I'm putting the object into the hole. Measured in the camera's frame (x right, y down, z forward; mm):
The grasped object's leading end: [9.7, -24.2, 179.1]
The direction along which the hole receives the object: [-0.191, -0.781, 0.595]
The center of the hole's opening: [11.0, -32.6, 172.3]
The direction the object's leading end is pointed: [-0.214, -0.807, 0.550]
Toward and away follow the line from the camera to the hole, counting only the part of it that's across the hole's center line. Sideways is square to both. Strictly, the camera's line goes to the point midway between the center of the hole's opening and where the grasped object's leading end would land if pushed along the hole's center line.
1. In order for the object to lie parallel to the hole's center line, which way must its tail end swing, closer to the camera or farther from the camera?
Closer

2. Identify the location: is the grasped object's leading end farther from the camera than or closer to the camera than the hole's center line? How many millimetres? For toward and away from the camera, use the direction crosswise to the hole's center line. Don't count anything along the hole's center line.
Farther, 9.6 mm

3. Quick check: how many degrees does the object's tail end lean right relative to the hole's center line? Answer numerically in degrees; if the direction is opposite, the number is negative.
0.5

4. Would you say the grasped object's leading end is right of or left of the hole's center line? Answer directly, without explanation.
Left
